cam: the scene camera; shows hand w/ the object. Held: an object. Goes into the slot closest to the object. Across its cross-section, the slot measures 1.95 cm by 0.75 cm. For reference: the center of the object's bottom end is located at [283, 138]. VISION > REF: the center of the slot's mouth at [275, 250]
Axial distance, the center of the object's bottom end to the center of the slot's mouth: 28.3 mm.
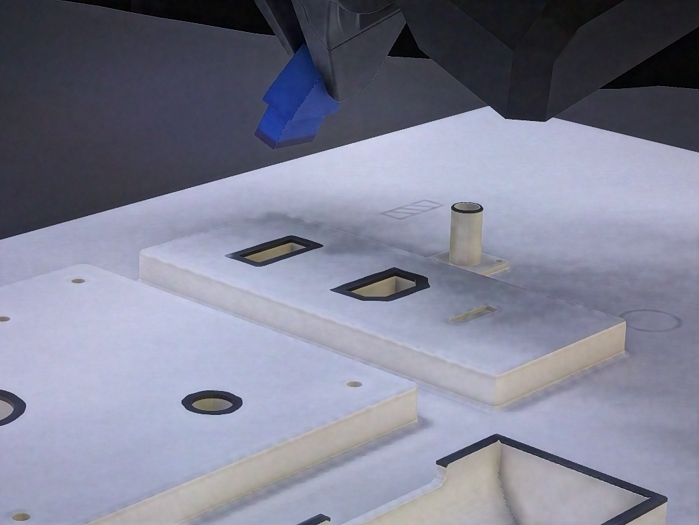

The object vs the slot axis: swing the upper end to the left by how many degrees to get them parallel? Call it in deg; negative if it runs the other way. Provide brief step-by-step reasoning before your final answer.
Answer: Lower end at [283, 138]
10 mm back along its center line: [300, 105]
If it were straight, that would be at [284, 99]
The difference has a component of 16.3 px to the right
At about 4.0 px/mm, that's 16.3 / 4.0 = 4.1 mm
Its upper end leans asin(4.1 / 10) = 24° that way, so its lower end points to the left
Answer: 24
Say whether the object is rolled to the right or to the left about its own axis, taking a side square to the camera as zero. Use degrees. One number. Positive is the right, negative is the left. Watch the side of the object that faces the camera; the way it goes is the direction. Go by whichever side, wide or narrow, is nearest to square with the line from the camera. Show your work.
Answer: Across its lower end, its midline runs from [273, 131] to [293, 145]
Square to the camera, that would run from [271, 132] to [295, 144]
So it's rolled about 26° to the left
Answer: -26
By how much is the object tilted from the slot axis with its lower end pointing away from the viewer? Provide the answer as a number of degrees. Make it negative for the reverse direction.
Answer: 9
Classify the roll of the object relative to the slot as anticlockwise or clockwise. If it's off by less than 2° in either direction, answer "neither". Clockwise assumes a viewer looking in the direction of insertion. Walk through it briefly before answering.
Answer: Across its lower end, its midline runs from [273, 131] to [293, 145]
Matched to the slot, that would run from [275, 130] to [291, 145]
So it's rolled about 10° anticlockwise
Answer: anticlockwise
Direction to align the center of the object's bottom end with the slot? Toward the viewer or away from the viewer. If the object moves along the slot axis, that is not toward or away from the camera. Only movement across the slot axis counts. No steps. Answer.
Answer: toward
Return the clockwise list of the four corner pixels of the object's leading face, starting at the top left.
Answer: [253, 134], [293, 127], [312, 141], [273, 149]
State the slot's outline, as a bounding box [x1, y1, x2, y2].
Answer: [237, 238, 312, 262]
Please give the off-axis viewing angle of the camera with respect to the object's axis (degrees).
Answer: 68
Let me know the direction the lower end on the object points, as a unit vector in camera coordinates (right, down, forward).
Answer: [-0.43, 0.80, 0.41]
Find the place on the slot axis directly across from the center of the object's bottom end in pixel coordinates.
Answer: [276, 143]
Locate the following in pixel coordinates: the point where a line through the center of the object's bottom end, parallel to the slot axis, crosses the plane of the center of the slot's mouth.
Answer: [282, 244]
